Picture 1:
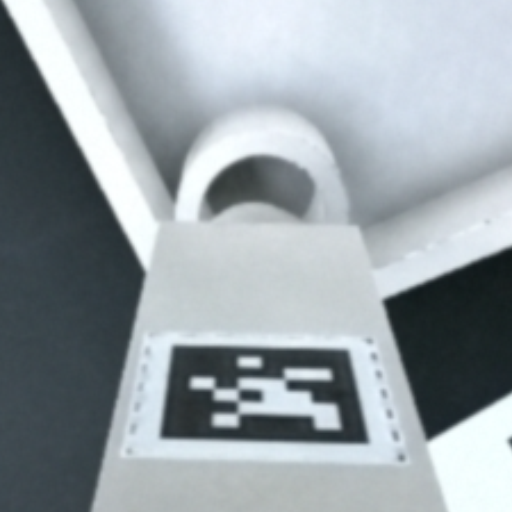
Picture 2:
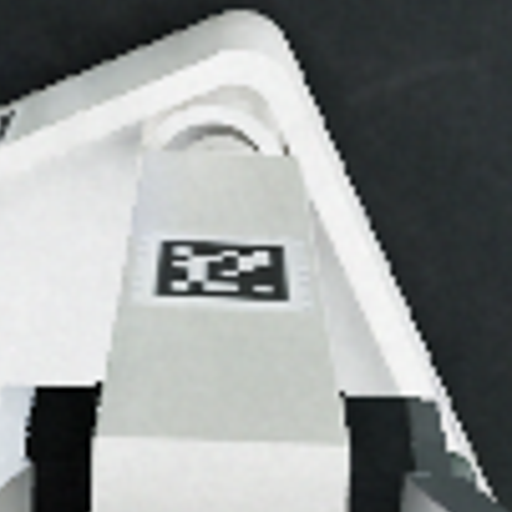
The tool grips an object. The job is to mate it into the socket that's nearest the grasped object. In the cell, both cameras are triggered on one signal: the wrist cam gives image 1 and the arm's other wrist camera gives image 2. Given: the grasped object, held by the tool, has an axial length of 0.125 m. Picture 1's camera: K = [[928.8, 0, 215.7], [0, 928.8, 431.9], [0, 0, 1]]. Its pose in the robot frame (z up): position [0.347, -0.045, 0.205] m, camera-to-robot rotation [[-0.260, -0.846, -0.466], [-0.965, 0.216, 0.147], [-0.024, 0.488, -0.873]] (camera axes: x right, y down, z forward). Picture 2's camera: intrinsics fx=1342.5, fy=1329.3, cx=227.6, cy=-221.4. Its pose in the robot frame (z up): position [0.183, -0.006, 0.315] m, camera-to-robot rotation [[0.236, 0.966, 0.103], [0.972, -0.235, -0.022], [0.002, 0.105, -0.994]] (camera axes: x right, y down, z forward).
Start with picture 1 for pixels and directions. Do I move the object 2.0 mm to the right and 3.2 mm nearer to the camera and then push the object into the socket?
Not yet. Swing the object's rear end 2° nearer to the camera, pivoting on its leading end. Then make that move, and guide it straight in.
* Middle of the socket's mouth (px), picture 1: (261, 220)
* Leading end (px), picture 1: (252, 255)
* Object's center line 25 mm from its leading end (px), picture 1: (254, 312)
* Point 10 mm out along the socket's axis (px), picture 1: (262, 236)
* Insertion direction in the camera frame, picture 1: [0.02, -0.49, 0.87]
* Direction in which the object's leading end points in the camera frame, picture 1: [0.02, -0.53, 0.85]
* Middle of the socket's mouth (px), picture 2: (211, 175)
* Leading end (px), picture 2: (219, 180)
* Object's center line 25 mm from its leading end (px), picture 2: (218, 227)
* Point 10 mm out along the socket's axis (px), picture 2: (210, 194)
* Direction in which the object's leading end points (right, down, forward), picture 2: [0.00, -0.06, 1.00]
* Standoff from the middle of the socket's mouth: 10.4 mm
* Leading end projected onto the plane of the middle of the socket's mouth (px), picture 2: (219, 161)
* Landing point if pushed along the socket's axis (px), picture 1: (252, 237)

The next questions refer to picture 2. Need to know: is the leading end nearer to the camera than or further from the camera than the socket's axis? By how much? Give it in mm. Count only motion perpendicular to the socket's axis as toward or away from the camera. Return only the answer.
3.3 mm nearer

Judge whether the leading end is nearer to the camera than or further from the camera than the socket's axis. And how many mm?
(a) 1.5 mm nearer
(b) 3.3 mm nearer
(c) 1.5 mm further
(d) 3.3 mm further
b
